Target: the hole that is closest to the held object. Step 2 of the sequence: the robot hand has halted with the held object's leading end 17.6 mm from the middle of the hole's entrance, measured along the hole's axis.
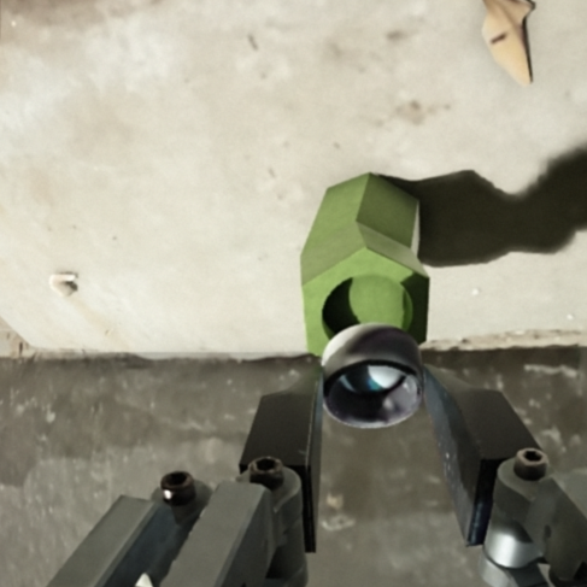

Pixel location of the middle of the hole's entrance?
(367, 316)
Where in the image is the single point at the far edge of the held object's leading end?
(381, 389)
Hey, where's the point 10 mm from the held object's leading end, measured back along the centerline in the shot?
(373, 382)
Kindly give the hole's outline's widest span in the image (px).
92 px
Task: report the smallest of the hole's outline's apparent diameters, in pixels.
80 px
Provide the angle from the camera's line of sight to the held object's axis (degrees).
45°
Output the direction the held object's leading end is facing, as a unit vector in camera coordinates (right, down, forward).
[-0.01, -0.67, 0.74]
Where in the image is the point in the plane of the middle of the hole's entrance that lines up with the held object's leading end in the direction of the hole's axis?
(363, 329)
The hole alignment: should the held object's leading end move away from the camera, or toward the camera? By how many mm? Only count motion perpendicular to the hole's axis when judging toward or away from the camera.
Toward, 4.6 mm
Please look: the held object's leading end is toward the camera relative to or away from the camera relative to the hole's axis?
Away
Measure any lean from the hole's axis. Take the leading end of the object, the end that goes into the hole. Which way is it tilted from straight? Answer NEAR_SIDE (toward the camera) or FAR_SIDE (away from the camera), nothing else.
NEAR_SIDE
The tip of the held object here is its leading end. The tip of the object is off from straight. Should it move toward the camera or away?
away
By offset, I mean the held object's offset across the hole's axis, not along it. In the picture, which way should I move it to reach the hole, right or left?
right
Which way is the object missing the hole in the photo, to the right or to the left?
It's missing it to the left.
